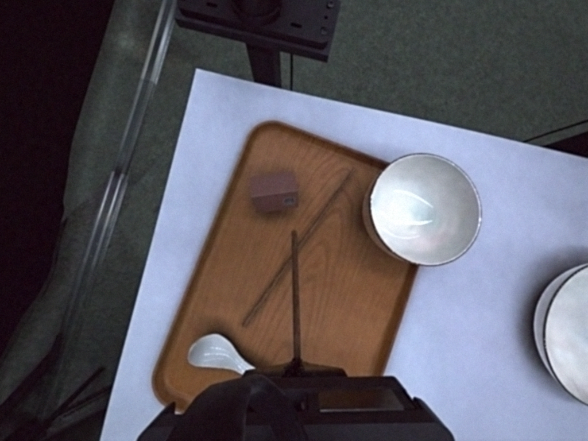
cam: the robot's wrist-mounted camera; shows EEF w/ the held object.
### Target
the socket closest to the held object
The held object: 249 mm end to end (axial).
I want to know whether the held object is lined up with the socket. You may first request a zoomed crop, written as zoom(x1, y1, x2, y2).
zoom(230, 180, 330, 280)
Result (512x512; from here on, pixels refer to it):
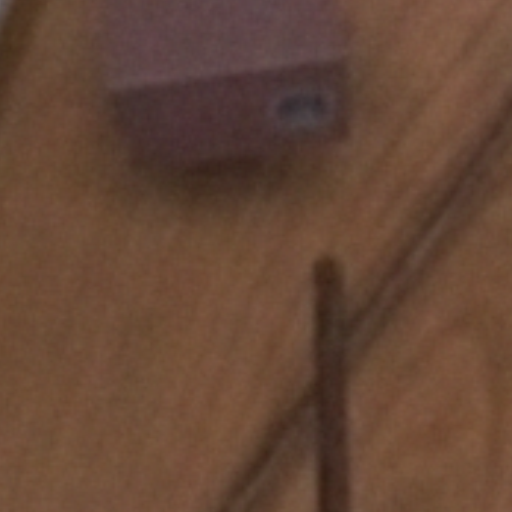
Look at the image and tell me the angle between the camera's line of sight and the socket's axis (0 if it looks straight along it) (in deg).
55
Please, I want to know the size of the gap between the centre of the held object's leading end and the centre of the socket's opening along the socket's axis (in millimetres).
35
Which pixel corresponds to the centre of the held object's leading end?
(327, 263)
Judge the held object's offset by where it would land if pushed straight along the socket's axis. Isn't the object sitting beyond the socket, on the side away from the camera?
Yes
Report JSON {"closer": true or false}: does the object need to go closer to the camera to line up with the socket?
{"closer": true}
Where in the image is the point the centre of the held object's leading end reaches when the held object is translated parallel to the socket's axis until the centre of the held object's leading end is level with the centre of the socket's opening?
(302, 124)
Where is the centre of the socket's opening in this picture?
(302, 109)
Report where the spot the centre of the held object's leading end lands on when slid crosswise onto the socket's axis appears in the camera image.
(327, 250)
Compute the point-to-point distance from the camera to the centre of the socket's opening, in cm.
22.9 cm
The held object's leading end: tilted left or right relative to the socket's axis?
Right
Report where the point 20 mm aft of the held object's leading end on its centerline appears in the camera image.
(329, 353)
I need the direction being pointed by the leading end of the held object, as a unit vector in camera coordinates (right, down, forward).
[-0.02, -0.85, 0.53]
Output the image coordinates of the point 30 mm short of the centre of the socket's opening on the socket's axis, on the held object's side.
(323, 228)
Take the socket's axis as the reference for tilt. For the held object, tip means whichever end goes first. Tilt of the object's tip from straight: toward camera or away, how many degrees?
Away, 3°
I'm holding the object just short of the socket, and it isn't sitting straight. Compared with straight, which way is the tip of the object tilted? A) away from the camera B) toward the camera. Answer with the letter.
A
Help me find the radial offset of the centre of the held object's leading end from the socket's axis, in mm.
6
